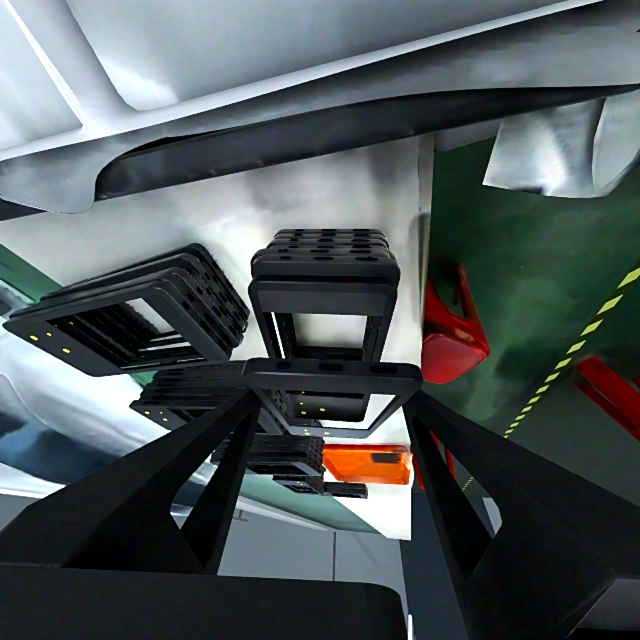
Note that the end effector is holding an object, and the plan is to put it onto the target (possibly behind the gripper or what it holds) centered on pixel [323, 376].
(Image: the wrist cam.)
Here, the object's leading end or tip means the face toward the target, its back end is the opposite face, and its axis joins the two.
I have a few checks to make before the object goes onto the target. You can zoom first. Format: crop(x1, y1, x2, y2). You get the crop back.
crop(160, 170, 520, 530)
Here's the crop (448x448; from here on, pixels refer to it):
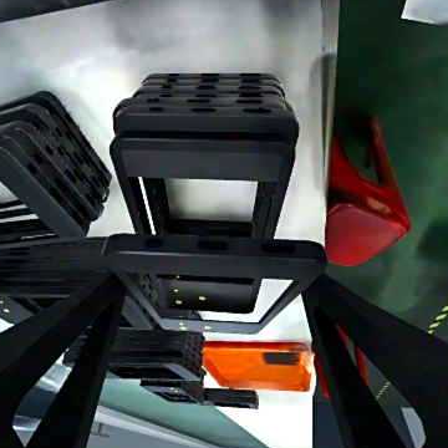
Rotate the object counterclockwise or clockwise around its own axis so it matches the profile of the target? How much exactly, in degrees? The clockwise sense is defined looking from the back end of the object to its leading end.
1° counterclockwise
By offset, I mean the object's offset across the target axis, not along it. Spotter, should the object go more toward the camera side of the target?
Yes
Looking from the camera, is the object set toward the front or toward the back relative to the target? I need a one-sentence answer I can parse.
It is set toward the back.
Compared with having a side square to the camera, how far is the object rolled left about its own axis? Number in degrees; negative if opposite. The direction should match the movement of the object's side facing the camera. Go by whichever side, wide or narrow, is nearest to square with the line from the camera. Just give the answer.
0
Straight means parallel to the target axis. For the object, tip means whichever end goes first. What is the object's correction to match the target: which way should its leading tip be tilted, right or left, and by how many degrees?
Right, 2 degrees
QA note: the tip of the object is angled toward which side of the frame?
Left
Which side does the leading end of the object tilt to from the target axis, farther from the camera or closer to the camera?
Closer
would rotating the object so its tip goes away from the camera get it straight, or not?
yes
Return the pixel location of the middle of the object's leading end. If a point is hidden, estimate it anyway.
(210, 298)
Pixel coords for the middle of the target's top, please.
(203, 256)
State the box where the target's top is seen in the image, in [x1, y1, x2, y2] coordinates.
[102, 137, 301, 315]
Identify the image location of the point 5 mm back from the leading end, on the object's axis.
(210, 307)
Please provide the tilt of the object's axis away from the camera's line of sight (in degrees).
77
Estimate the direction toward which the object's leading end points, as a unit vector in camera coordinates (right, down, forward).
[0.05, -0.81, 0.59]
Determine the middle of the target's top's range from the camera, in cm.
16.2 cm
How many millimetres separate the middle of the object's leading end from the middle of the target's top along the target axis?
18.6 mm
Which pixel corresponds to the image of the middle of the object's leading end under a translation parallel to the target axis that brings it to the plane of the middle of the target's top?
(212, 268)
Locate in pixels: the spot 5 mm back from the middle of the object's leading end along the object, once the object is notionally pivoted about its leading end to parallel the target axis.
(210, 307)
